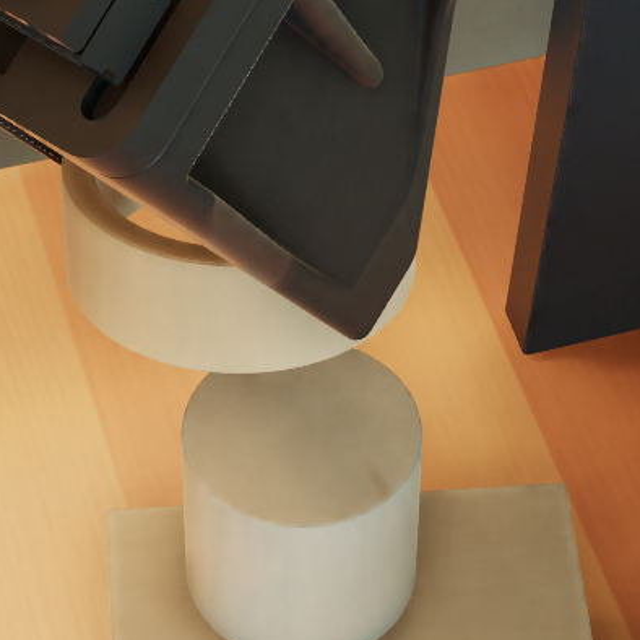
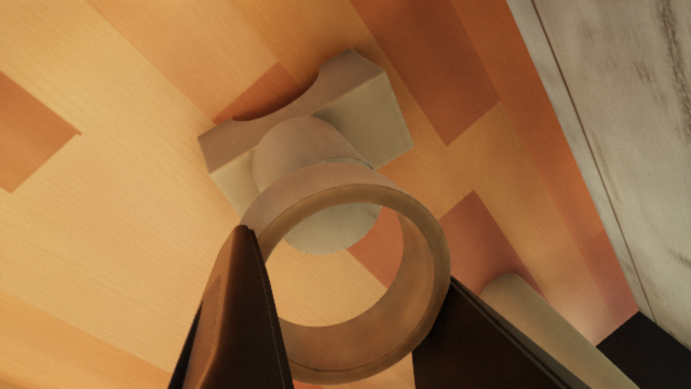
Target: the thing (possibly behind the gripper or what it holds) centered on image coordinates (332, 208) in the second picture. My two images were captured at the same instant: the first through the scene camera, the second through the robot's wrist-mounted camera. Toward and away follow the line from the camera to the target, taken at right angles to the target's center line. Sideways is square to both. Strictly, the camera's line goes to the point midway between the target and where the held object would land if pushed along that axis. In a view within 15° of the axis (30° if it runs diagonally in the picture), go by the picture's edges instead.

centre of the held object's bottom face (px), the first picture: (240, 266)
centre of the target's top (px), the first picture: (301, 429)
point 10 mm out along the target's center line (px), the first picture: (302, 376)
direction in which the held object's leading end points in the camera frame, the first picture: [0.02, 0.82, 0.57]
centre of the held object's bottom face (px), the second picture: (329, 256)
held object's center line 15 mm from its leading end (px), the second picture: (350, 291)
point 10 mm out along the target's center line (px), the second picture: (346, 229)
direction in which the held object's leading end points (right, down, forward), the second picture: [-0.29, -0.30, 0.91]
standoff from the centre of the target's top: 22.3 mm
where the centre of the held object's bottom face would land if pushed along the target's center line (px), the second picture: (298, 203)
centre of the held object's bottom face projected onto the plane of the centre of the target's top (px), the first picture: (242, 388)
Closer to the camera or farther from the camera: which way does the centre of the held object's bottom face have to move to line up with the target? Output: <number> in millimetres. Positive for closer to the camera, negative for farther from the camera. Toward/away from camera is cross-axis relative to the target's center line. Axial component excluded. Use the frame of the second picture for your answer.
-6.9
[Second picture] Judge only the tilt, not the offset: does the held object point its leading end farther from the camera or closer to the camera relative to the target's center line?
farther
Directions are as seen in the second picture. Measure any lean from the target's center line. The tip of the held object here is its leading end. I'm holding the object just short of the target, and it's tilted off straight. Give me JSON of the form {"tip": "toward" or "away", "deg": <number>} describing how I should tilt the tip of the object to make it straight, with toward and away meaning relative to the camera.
{"tip": "toward", "deg": 12}
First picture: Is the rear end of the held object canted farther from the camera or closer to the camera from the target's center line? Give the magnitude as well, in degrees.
farther, 12°
